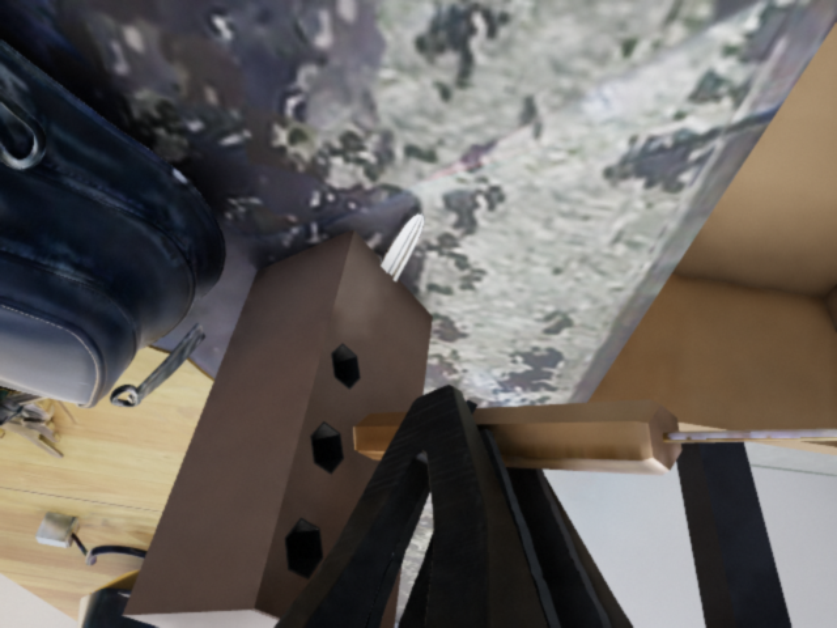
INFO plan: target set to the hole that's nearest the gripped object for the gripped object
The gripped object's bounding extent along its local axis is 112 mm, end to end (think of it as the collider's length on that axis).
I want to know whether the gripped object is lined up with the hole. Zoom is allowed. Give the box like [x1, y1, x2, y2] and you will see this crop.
[300, 410, 440, 550]
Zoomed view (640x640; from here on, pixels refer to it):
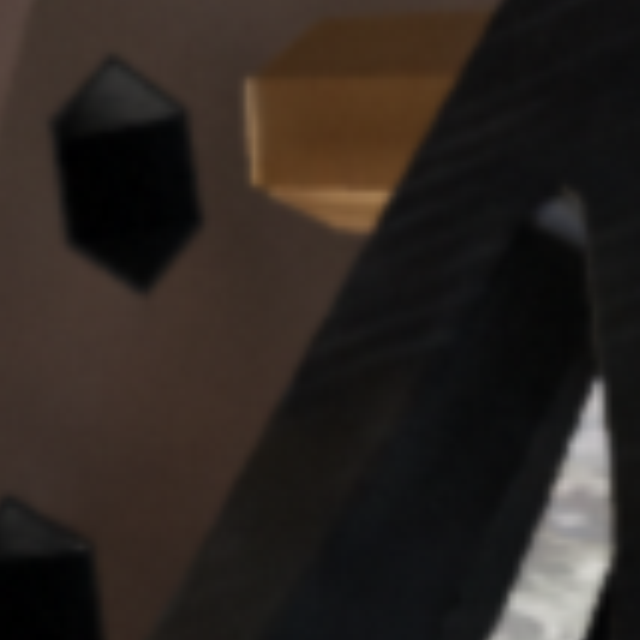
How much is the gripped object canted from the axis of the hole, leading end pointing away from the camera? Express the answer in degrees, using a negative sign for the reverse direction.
21
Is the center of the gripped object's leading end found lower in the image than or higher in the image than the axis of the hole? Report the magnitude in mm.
higher, 1 mm
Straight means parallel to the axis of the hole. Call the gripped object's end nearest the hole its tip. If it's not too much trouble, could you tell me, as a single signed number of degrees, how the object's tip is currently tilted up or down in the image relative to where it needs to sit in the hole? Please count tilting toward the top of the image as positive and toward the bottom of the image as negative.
+7°
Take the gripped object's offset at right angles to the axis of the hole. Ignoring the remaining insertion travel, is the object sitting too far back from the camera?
Yes.
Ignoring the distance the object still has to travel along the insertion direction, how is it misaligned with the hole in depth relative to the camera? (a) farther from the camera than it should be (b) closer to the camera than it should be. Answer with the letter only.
a
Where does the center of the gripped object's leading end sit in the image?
(313, 123)
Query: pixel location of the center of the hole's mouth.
(128, 174)
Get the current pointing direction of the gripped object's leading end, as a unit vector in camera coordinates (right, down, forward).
[-0.62, 0.16, 0.77]
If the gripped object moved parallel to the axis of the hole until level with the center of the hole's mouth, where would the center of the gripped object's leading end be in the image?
(182, 151)
